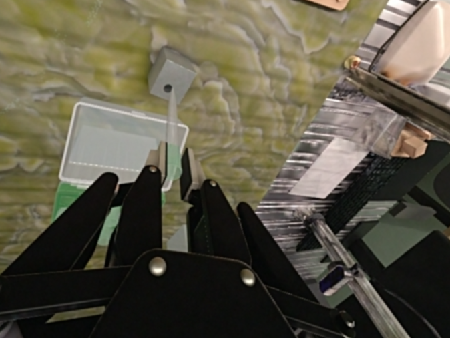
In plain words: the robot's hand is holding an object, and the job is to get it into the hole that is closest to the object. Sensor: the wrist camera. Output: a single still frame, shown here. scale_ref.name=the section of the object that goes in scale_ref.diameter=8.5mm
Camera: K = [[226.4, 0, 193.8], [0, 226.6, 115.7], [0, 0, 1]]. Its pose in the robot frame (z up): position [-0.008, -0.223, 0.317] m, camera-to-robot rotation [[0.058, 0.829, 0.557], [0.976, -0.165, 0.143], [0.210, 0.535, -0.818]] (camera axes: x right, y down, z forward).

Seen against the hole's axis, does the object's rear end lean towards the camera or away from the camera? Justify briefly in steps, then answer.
Leading end at x=172, y=87
50 mm back along its center line: x=172, y=105
If it were straight, that would be at x=178, y=107
The difference has a component of 3.3 px towards the camera
At about 0.79 px/mm, that's 3.3 / 0.79 = 4.2 mm
Its rear end leans asin(4.2 / 50) = 5° that way, so its leading end points away from the camera
Final answer: towards
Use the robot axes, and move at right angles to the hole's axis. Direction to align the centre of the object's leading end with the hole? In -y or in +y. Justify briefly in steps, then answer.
Move right ≈ -6.1 mm, along [-0.13, 0.99, 0.00]
Move away from the camera ≈ -0.2 mm, along [0.99, 0.13, 0.00]
y: -6.1 × 0.99 + -0.2 × 0.13 = -6.1 mm
Final answer: -y
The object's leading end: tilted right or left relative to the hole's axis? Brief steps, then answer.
Leading end at x=172, y=87
50 mm back along its center line: x=172, y=105
If it were straight, that would be at x=178, y=107
The difference has a component of 5.6 px left
At about 0.93 px/mm, that's 5.6 / 0.93 = 6.0 mm
Its rear end leans asin(6.0 / 50) = 7° that way, so its leading end points right
Final answer: right
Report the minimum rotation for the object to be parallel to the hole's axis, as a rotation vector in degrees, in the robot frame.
[-8, 4, 0]
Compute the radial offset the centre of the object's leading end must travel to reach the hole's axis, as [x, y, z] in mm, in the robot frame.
[0.7, -6.1, 0.0]
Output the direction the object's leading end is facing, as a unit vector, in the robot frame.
[0.07, 0.13, -0.99]
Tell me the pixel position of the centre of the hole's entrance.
x=167, y=88
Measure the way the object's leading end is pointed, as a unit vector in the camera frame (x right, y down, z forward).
[-0.08, -0.50, 0.86]
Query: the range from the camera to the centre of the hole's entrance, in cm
29.2 cm
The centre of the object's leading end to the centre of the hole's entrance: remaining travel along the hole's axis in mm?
Unclear from this far: roughly 0 to 22 mm. A closer look would settle it.
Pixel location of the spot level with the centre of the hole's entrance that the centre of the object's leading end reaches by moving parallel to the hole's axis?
x=172, y=87
